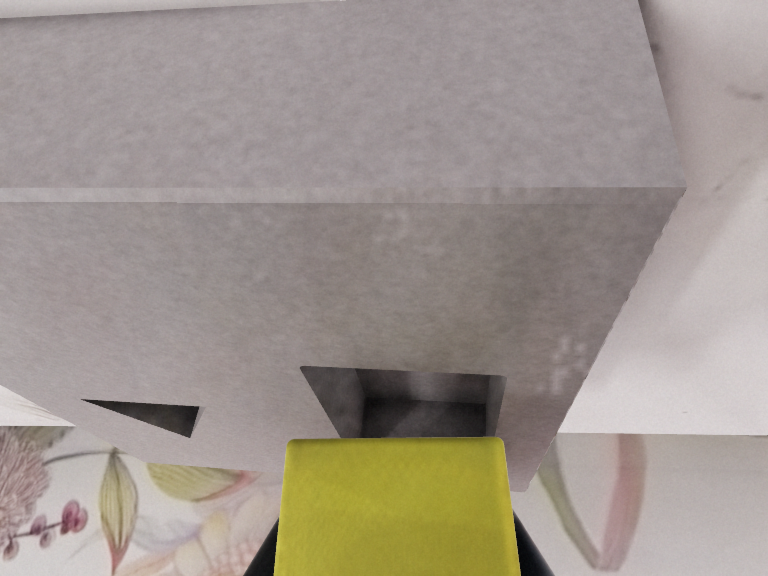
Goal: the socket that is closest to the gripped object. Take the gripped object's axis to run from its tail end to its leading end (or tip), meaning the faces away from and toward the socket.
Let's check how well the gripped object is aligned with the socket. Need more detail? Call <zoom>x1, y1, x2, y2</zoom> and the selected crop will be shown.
<zoom>180, 166, 590, 576</zoom>
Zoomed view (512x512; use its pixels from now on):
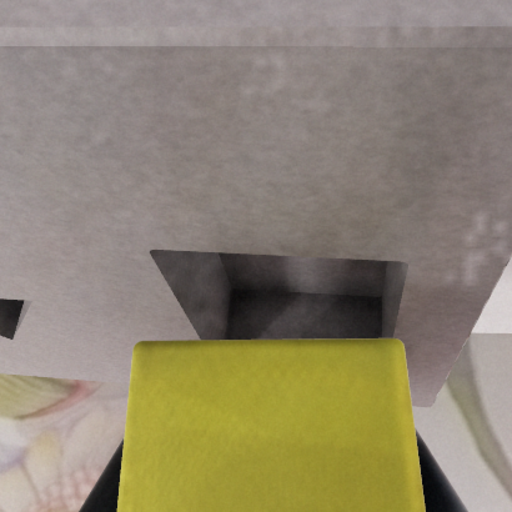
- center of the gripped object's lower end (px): (268, 401)
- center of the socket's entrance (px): (290, 332)
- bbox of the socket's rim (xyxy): [147, 249, 409, 386]
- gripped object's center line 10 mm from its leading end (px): (269, 477)
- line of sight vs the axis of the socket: 73.1 degrees
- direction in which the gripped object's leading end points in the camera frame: [0.00, -0.83, 0.55]
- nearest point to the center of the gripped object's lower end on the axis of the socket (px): (285, 403)
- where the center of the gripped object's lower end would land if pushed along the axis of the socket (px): (274, 331)
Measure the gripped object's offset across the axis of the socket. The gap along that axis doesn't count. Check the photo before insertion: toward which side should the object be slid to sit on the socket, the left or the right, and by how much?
The right, 2 mm
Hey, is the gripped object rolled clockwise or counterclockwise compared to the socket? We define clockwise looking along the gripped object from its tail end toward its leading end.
clockwise
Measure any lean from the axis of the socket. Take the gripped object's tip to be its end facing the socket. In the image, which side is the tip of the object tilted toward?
Left
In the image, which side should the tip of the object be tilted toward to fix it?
Right
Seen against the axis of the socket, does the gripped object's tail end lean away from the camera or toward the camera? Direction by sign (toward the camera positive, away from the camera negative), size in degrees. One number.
1.8
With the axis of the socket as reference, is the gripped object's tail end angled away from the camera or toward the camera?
toward
